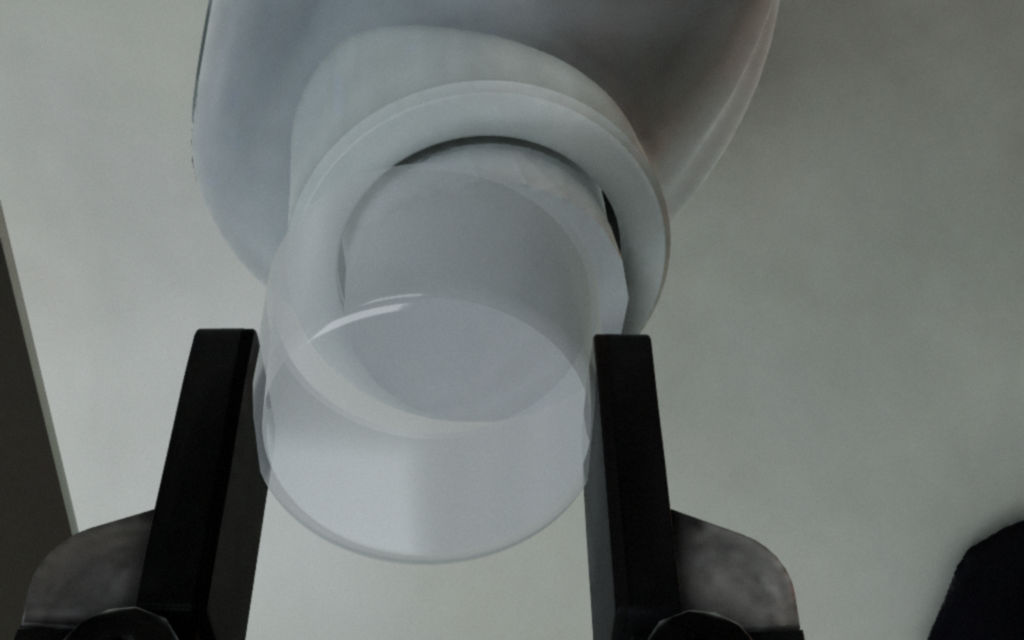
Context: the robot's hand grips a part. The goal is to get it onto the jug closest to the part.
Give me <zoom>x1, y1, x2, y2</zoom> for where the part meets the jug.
<zoom>140, 0, 750, 610</zoom>
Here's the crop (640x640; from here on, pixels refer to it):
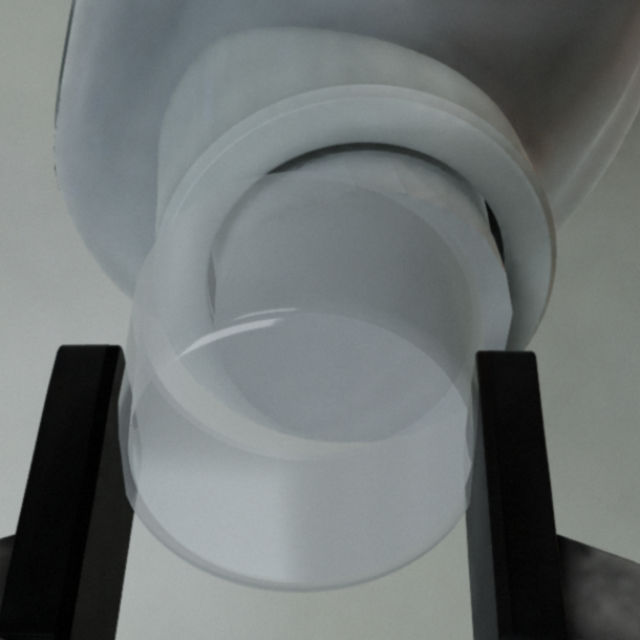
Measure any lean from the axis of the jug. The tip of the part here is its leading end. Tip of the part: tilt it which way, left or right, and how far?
4.0° to the left
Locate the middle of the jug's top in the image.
[364, 325]
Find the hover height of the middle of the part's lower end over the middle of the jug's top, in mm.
4
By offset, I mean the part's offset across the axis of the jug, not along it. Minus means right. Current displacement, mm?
8 mm
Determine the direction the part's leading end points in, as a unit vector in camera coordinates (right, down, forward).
[-0.02, -0.59, 0.81]
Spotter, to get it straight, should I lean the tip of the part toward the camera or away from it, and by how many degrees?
Away from the camera, 3.1°
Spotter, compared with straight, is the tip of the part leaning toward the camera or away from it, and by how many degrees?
Toward the camera, 3.1°
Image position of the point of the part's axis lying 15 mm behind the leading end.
[303, 399]
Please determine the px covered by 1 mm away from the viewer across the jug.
6.3
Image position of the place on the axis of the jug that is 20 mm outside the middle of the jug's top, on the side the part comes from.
[376, 414]
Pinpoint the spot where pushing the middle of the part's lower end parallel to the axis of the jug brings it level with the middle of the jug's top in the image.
[306, 311]
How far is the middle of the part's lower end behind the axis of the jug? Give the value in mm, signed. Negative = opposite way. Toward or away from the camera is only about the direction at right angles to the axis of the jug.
-3
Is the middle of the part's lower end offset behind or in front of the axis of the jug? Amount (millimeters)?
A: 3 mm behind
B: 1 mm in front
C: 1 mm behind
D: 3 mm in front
D
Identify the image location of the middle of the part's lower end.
[307, 326]
